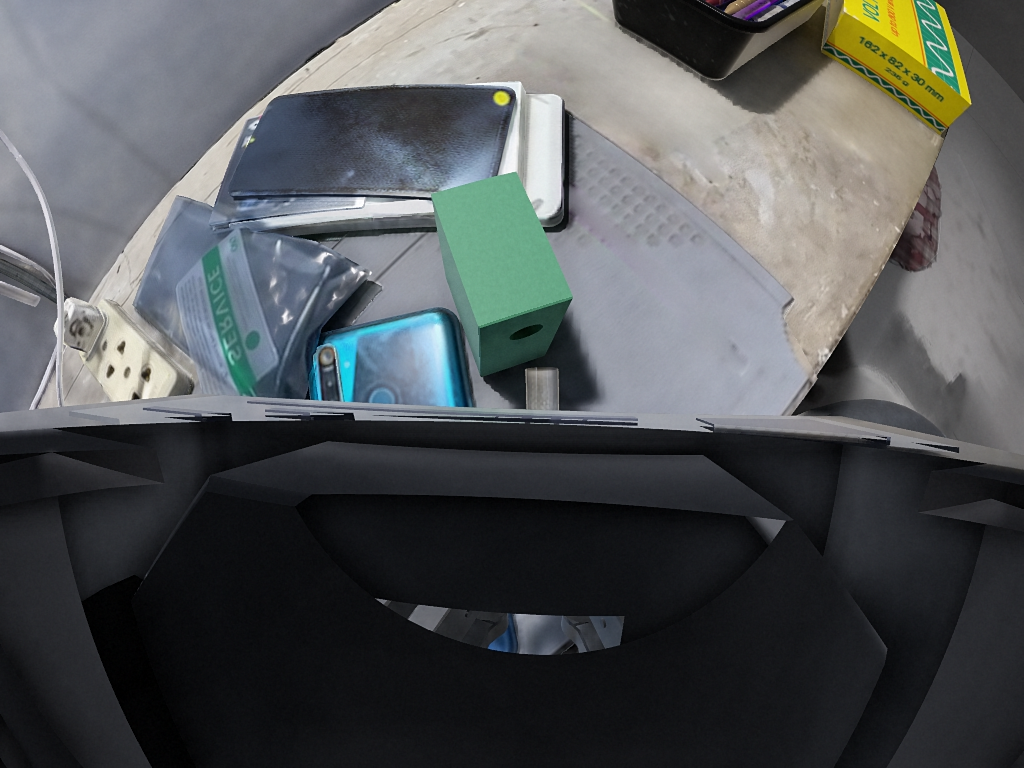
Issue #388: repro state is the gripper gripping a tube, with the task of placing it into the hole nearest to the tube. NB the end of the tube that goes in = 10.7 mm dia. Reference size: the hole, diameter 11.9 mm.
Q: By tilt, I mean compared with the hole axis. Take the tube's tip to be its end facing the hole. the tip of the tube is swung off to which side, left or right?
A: right

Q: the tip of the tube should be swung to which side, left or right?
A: left

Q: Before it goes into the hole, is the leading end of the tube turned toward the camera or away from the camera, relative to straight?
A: toward

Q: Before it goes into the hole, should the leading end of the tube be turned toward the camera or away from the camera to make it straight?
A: away

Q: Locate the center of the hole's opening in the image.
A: (526, 332)

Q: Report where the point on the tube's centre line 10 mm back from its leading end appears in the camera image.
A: (542, 399)

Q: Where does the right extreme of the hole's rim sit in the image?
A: (543, 325)

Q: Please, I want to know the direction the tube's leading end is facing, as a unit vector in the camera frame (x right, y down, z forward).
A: [-0.02, -1.00, 0.08]

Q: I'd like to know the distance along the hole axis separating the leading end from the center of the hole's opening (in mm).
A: 13.4 mm

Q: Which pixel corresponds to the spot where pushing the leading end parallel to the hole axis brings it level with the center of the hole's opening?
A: (527, 332)
